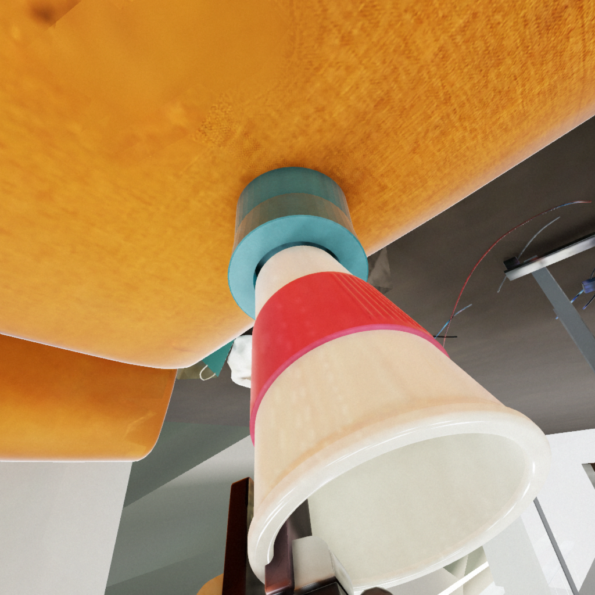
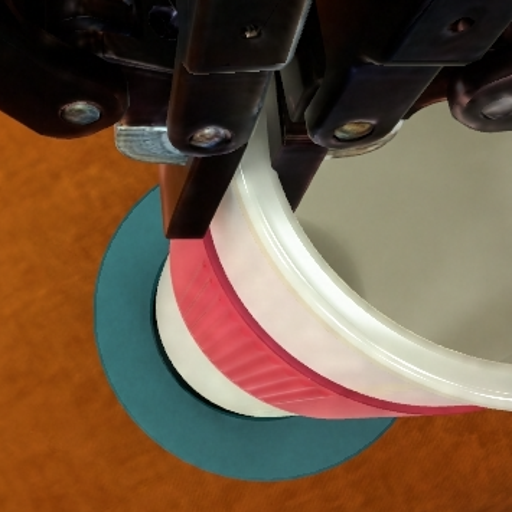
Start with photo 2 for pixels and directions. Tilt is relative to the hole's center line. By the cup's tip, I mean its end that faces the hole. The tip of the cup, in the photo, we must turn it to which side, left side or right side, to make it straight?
right
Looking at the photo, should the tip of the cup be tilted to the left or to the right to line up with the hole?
To the right.
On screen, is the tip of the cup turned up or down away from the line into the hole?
down
